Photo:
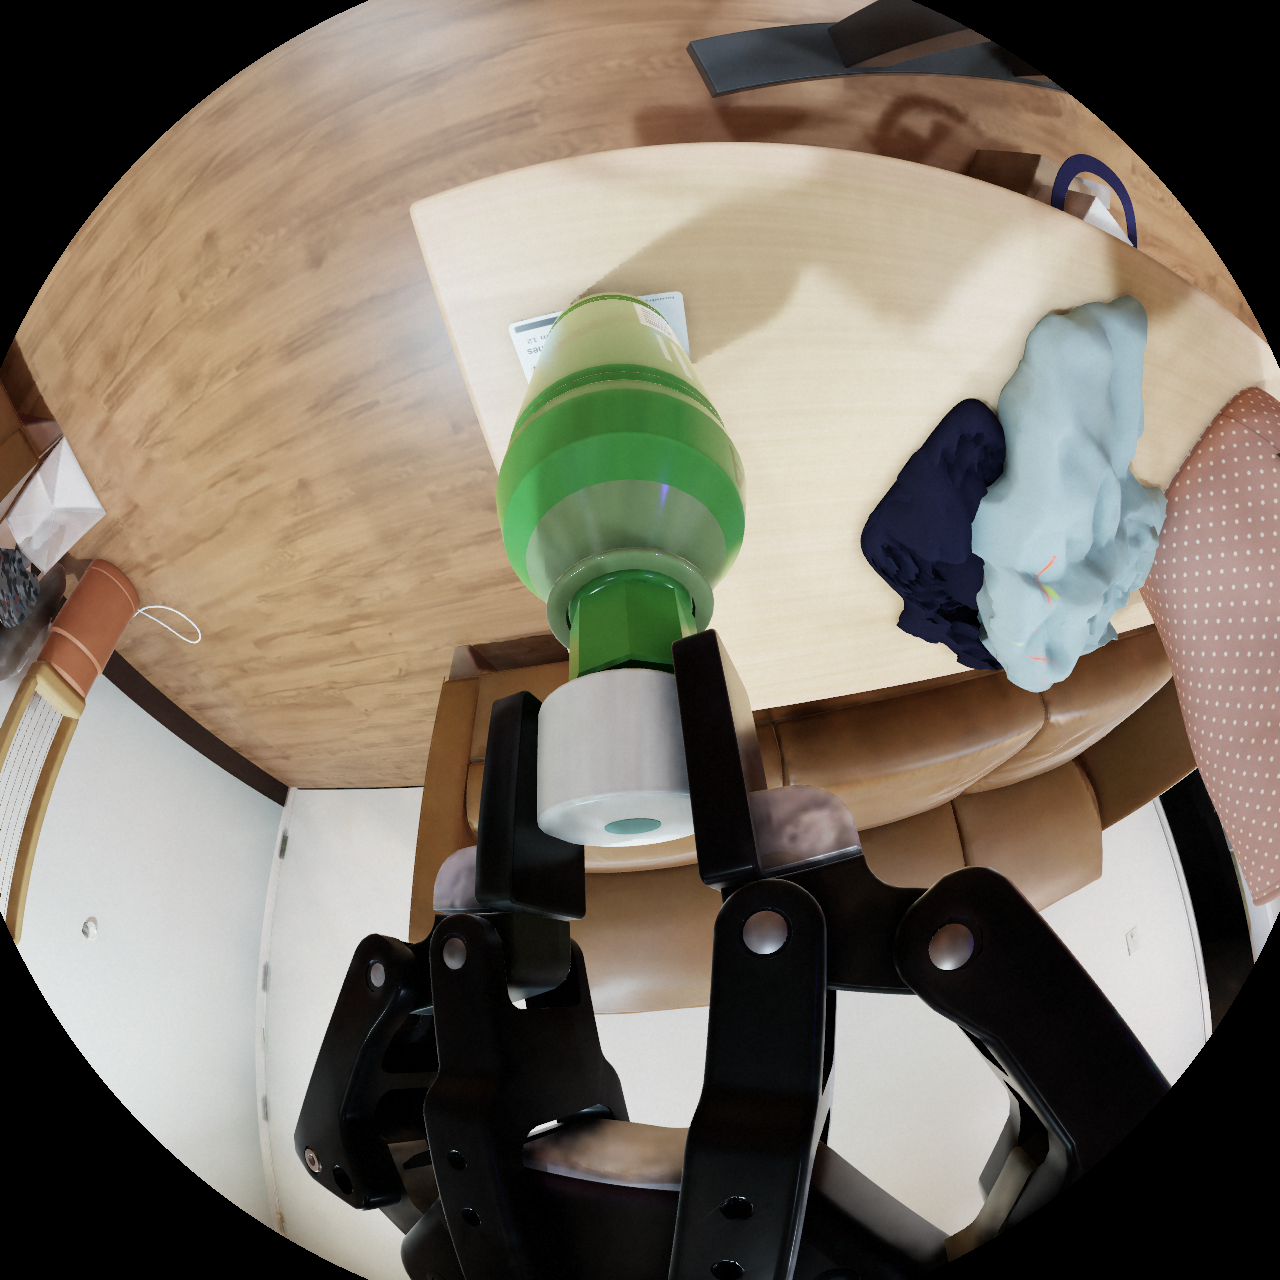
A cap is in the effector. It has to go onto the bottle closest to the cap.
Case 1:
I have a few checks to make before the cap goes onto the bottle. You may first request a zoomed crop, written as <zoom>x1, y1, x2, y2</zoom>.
<zoom>480, 580, 790, 890</zoom>
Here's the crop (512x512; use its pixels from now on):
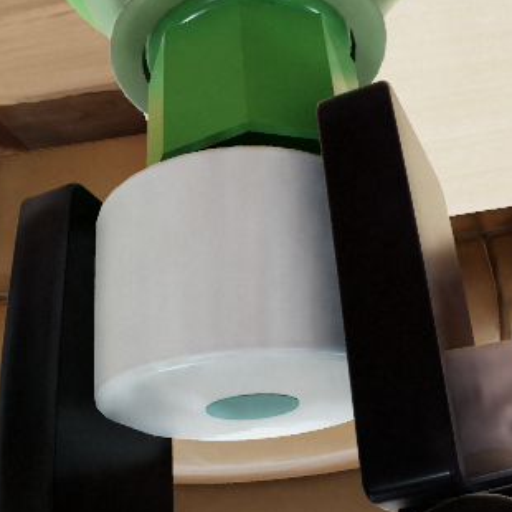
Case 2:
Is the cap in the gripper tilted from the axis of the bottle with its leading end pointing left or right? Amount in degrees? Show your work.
Leading end at (237, 221)
20 mm back along its center line: (252, 401)
If it were straight, that would be at (248, 399)
The difference has a component of 3.1 px right
At about 10.49 px/mm, that's 3.1 / 10.49 = 0.3 mm
Its tail end leans asin(0.3 / 20) = 1° that way, so its leading end points left
=> 1° left
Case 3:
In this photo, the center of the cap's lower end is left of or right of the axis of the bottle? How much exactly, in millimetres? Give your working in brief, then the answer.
Leading end at (237, 221), bottle at (260, 191)
Gap along the axis ≈ 2.2 mm
Pushed straight on, it lands at (236, 203)
Its miss has a component of 24.8 px left
Scale that way ≈ 9.29 px/mm
Offset = 24.8 / 9.29 = 2.7 mm
=> 2.7 mm left
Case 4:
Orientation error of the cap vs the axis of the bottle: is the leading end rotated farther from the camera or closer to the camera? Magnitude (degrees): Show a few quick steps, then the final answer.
If it were straight, the cap would be seen about 60° from end-on
It's seen about 61° from end-on
Its tail end leans 61 - 60 = 1° farther from the camera, so its leading end points closer to the camera
=> 1° closer
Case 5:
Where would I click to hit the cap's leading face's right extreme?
(375, 208)
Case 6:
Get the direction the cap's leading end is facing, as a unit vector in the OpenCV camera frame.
[-0.09, -0.79, 0.61]
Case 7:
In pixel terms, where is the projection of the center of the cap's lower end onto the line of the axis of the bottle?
(261, 209)
